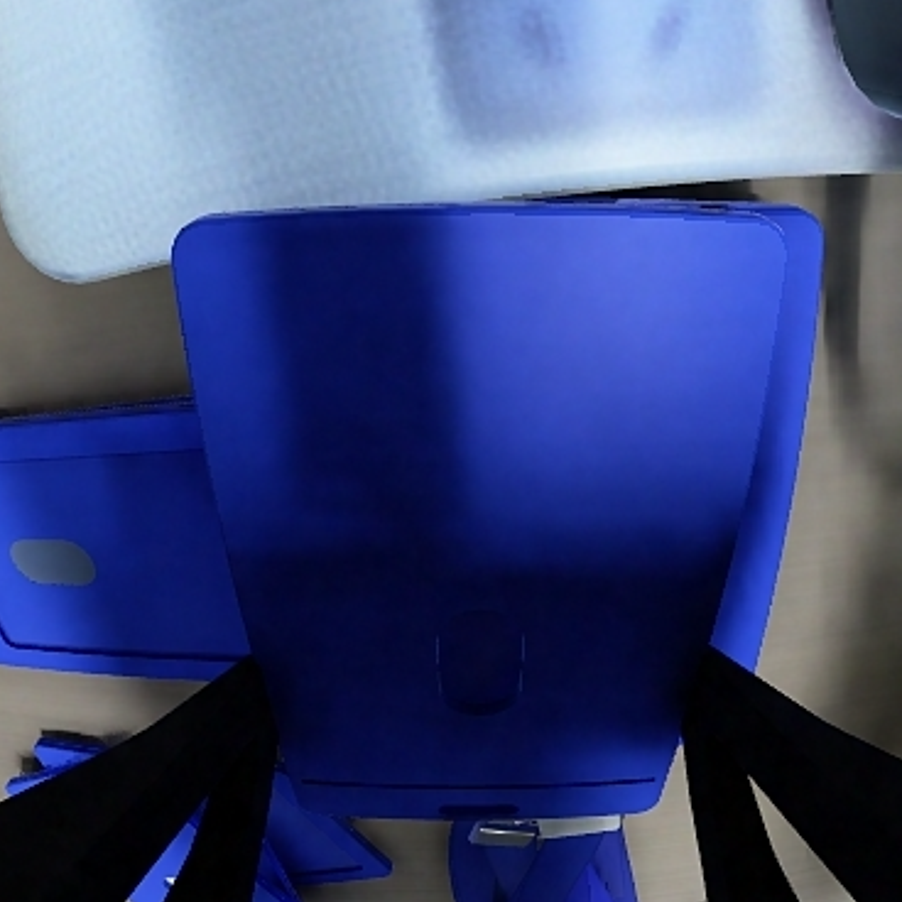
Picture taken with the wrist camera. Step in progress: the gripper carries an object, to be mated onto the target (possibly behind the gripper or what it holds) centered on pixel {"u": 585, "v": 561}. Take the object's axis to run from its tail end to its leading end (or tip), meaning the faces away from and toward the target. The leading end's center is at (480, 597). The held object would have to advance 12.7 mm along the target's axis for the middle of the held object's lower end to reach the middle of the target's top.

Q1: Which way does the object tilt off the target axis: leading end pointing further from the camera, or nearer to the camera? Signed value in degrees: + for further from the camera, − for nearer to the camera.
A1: 1
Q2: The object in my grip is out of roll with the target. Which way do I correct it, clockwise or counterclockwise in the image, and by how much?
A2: Counterclockwise, by 5°.
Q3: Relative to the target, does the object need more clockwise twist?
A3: No.
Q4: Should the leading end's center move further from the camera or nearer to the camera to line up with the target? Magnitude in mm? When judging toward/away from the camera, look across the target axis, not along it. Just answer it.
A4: Further, 5.9 mm
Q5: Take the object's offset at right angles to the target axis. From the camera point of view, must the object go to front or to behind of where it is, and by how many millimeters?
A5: To behind, 5.9 mm
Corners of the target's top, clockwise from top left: (305, 239), (829, 207), (739, 739), (417, 766)
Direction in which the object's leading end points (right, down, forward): [0.01, -0.47, 0.88]
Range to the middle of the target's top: 11.7 cm
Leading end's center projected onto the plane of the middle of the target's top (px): (480, 542)
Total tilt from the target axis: 1 degree
